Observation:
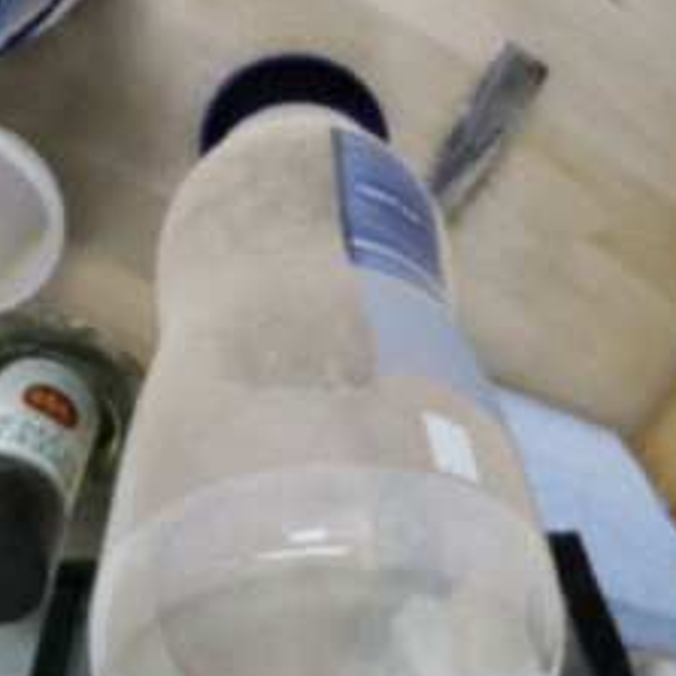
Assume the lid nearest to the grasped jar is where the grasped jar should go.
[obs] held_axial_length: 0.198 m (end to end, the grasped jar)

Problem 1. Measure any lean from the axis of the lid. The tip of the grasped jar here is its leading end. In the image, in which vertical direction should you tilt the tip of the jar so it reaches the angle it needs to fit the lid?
Down
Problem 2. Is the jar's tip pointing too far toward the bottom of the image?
No
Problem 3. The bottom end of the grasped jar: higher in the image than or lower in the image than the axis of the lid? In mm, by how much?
lower, 12.2 mm
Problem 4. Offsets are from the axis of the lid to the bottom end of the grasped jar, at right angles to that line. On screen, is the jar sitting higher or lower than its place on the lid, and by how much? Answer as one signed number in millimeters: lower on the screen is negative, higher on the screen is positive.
-12.2 mm
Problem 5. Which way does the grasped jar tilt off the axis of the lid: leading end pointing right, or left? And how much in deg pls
left, 1°
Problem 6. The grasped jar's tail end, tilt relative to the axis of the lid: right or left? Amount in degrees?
right, 1°
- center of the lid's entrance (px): [294, 147]
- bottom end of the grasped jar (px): [297, 186]
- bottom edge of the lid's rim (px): [292, 233]
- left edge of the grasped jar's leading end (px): [208, 186]
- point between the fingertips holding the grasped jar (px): [320, 544]
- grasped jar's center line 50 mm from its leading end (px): [303, 259]
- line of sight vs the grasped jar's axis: 25°
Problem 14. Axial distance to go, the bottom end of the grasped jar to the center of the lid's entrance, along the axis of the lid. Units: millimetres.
Hard to tell from nearly end-on: roughly 0 to 25 mm. A side view would settle it.
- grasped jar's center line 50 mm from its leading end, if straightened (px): [302, 227]
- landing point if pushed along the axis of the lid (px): [297, 181]
